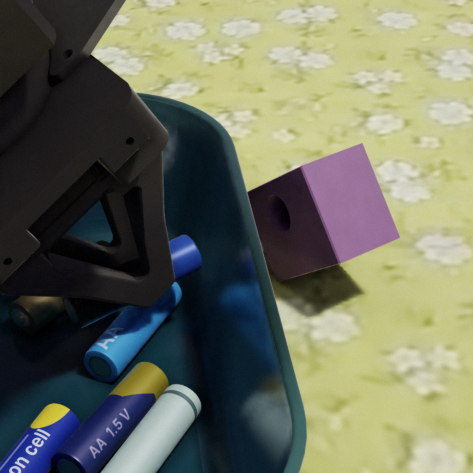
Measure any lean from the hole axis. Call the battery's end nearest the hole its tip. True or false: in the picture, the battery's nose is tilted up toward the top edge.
True

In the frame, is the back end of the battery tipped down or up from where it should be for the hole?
down

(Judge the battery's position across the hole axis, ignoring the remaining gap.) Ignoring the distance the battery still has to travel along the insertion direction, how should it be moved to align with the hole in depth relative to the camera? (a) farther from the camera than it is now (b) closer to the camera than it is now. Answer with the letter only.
a

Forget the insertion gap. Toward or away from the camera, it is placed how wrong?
Too much toward the camera

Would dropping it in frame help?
No

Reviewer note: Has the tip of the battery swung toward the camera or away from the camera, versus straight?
The tip has swung 4° toward the camera.

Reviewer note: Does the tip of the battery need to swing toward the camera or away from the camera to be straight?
The tip needs to swing 4° away from the camera.

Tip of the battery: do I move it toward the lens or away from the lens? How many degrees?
Away from the lens, 4°
